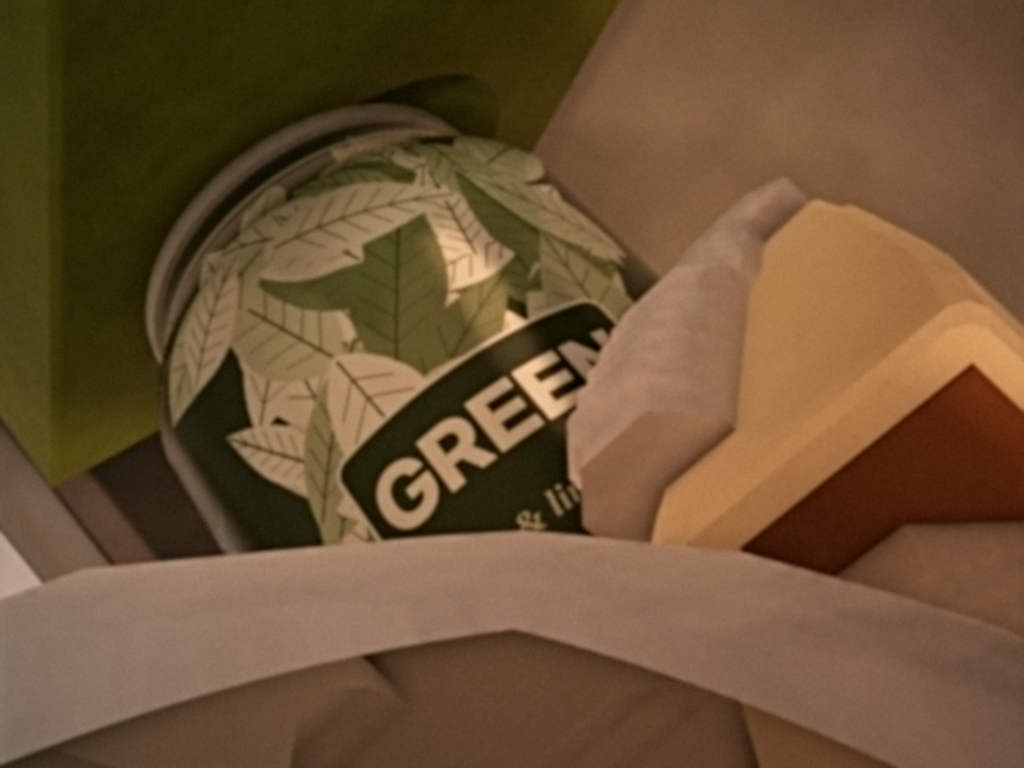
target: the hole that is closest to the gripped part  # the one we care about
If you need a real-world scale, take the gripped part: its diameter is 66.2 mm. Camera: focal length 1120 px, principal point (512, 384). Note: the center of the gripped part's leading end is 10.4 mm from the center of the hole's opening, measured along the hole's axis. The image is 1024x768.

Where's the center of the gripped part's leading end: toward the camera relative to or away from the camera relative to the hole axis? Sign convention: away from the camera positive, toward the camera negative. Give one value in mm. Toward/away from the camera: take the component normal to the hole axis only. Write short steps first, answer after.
Leading end at (322, 261), hole at (334, 229)
Gap along the axis ≈ 10.4 mm
Pushed straight in, it lands at (280, 208)
Its miss has a component of 49.3 px toward the camera
Scale that way ≈ 2.41 px/mm
Offset = 49.3 / 2.41 = 20.5 mm
Answer: -20.5

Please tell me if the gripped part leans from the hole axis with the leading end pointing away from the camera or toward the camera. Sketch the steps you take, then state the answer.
If it were straight, the gripped part would be seen about 70° from end-on
It's seen about 51° from end-on
Its rear end leans 70 - 51 = 19° toward the camera, so its leading end points away from the camera
Answer: away

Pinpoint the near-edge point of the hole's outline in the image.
(279, 155)

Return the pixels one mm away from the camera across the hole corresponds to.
2.2

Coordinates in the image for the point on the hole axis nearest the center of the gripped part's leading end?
(372, 276)
